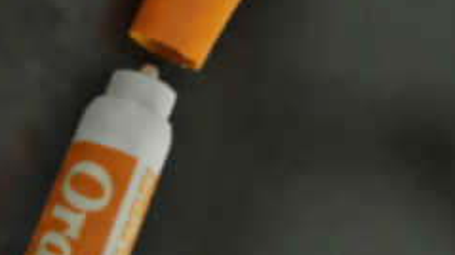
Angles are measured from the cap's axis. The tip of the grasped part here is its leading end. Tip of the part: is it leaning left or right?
Left.
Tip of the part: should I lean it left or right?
Right.
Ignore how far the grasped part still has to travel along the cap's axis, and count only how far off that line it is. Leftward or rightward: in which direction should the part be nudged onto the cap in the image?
Rightward
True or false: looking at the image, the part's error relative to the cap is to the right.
False
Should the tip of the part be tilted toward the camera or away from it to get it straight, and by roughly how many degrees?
Toward the camera, 12°
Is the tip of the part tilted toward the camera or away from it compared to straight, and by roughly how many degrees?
Away from the camera, 12°
